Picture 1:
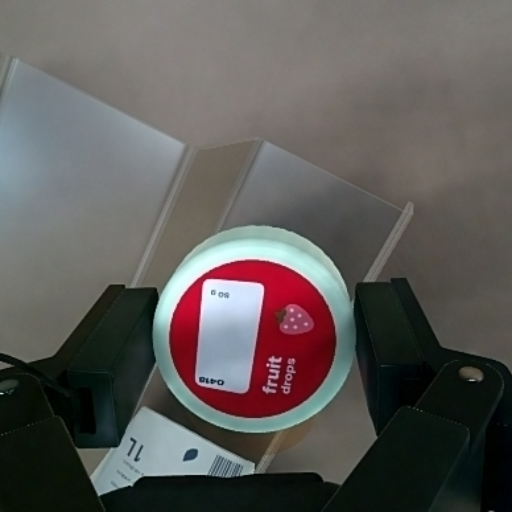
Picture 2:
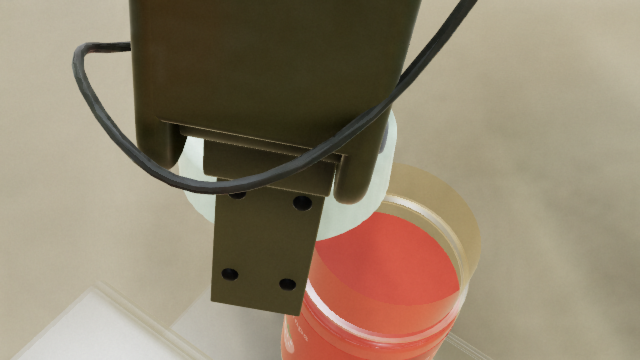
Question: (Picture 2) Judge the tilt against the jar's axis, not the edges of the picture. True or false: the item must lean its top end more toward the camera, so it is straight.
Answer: True

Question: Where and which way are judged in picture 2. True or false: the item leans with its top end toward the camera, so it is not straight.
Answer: False

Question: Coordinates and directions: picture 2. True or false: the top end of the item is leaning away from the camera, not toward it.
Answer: True

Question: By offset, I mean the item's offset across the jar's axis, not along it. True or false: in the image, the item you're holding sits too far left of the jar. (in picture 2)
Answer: True

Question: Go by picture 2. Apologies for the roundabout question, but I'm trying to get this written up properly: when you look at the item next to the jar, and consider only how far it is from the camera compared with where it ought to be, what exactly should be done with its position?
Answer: Move it closer to the camera

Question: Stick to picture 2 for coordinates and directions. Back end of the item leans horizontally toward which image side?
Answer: Left

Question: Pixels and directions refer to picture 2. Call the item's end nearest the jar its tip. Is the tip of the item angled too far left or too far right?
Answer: Too far right

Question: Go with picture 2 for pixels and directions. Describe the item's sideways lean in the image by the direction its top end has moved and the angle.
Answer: Left, 5°
